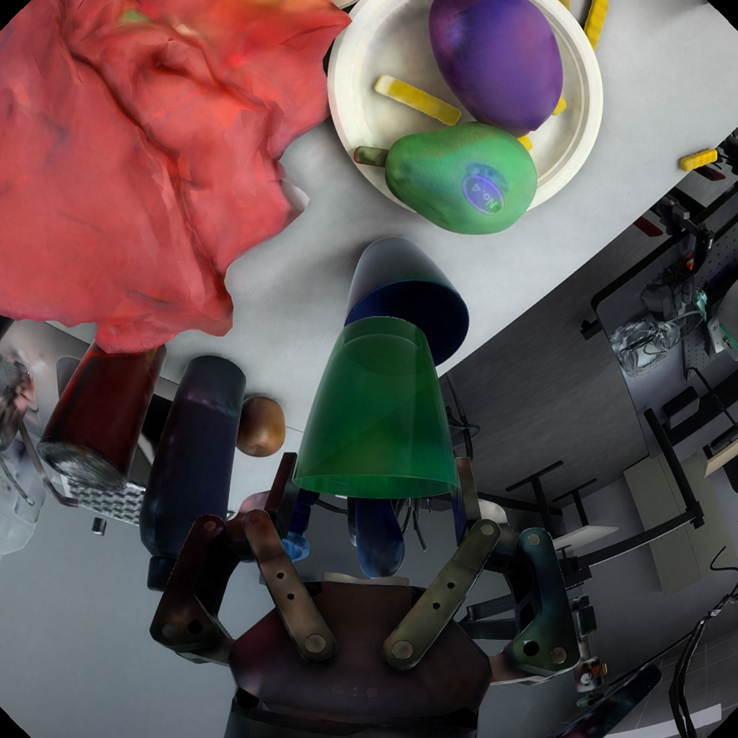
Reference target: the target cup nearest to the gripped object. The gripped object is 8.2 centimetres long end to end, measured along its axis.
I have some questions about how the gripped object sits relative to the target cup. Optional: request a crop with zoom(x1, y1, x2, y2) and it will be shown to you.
zoom(190, 210, 580, 600)
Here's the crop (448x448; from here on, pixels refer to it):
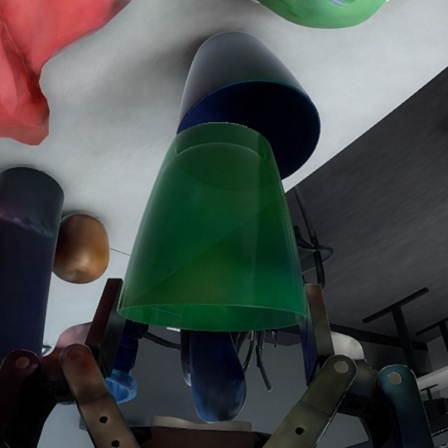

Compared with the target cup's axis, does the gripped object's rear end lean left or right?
left

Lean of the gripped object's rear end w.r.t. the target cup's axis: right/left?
left

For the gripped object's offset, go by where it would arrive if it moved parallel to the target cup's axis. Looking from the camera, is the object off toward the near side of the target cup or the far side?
Near side

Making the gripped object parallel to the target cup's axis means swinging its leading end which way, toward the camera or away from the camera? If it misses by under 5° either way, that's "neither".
away

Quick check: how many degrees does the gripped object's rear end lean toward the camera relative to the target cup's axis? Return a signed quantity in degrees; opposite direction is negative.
-13

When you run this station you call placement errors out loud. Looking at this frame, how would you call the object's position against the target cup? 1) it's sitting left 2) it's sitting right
1

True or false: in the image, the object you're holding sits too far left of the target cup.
True

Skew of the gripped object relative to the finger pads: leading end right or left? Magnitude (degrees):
left, 1°

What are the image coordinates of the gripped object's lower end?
(220, 151)

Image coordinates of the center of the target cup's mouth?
(250, 140)

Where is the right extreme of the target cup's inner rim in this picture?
(319, 128)

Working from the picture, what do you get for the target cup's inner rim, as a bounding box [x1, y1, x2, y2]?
[179, 81, 318, 188]

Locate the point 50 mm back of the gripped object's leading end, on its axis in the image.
(218, 248)

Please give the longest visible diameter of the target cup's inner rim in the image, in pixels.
141 px

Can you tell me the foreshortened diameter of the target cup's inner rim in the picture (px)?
104 px

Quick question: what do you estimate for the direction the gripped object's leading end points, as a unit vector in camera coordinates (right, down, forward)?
[0.04, -0.88, 0.47]

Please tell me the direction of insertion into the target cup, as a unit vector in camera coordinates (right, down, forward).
[-0.08, -0.74, 0.67]

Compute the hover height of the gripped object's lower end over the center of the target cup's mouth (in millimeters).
12.0 mm

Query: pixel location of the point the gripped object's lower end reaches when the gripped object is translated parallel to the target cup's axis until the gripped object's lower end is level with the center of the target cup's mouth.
(217, 135)

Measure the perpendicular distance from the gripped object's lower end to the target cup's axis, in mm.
17.8 mm
